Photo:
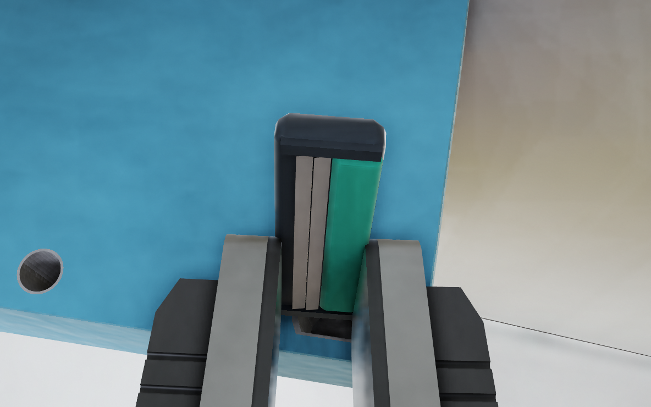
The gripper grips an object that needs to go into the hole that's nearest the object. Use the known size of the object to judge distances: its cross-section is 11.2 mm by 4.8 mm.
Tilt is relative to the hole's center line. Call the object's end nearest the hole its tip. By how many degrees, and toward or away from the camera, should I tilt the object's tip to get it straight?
8 degrees, away from the camera.
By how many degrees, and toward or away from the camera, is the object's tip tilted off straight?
8 degrees, toward the camera.
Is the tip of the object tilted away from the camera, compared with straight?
No
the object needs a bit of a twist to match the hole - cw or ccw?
cw
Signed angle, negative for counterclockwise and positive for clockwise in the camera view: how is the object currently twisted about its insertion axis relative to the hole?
-7°
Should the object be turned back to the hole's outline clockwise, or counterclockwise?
clockwise
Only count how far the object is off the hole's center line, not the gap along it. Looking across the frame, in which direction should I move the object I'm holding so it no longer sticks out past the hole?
To the right.
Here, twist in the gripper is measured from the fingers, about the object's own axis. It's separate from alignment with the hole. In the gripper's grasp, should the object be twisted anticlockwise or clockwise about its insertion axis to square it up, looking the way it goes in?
Anticlockwise
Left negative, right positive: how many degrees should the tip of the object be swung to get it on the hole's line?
11°
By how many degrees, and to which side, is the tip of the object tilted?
11° to the left
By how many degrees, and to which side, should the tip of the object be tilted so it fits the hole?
11° to the right
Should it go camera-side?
Yes.
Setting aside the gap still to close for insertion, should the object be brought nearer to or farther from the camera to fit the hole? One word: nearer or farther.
nearer
